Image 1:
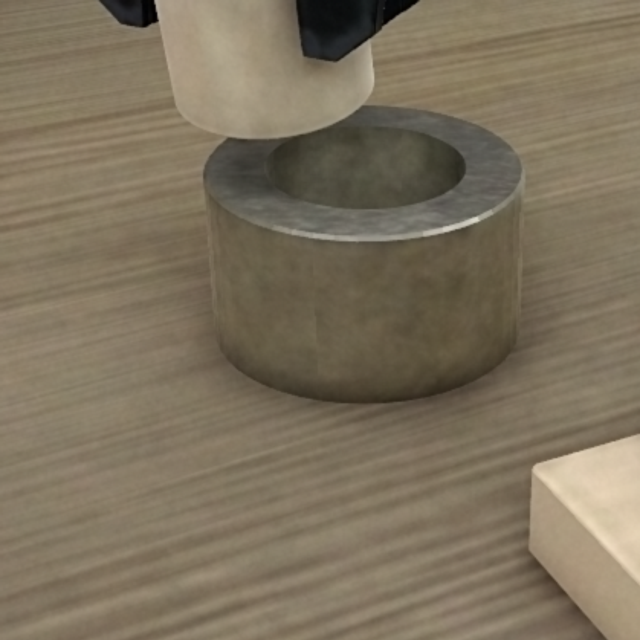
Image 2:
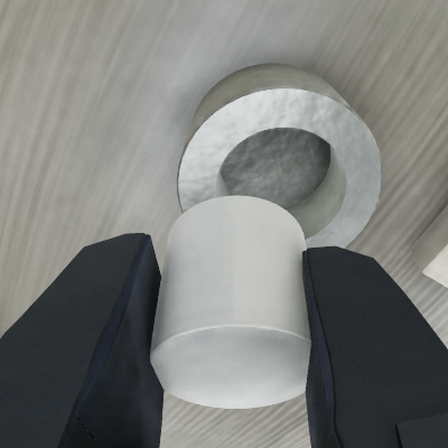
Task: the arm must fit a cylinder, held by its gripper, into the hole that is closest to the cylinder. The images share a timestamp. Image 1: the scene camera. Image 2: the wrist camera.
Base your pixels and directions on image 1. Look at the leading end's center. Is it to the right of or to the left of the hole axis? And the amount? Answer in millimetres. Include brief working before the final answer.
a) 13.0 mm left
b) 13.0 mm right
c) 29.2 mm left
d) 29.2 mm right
Leading end at (275, 88), hole at (365, 165)
Gap along the axis ≈ 12.4 mm
Pushed straight in, it lands at (279, 166)
Its miss has a component of 86.6 px to the left
Scale that way ≈ 6.68 px/mm
Offset = 86.6 / 6.68 = 13.0 mm
So: a
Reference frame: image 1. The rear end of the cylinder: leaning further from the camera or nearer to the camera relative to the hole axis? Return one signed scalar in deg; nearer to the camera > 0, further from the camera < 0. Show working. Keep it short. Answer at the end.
If it were straight, the cylinder would be seen about 68° from end-on
It's seen about 61° from end-on
Its rear end leans 68 - 61 = 7° nearer to the camera, so its leading end points further from the camera
So: 7
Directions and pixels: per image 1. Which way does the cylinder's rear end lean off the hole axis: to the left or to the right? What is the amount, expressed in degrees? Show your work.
Leading end at (275, 88)
10 mm back along its center line: (265, 27)
If it were straight, that would be at (272, 23)
The difference has a component of 6.3 px to the left
At about 7.08 px/mm, that's 6.3 / 7.08 = 0.9 mm
Its rear end leans asin(0.9 / 10) = 5° that way, so its leading end points to the right
So: Left, 5°
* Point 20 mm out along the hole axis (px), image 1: (363, 39)
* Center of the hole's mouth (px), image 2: (282, 190)
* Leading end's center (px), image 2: (236, 249)
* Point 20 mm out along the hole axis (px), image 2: (293, 240)
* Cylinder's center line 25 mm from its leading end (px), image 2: (237, 351)
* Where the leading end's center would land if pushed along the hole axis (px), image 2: (235, 218)
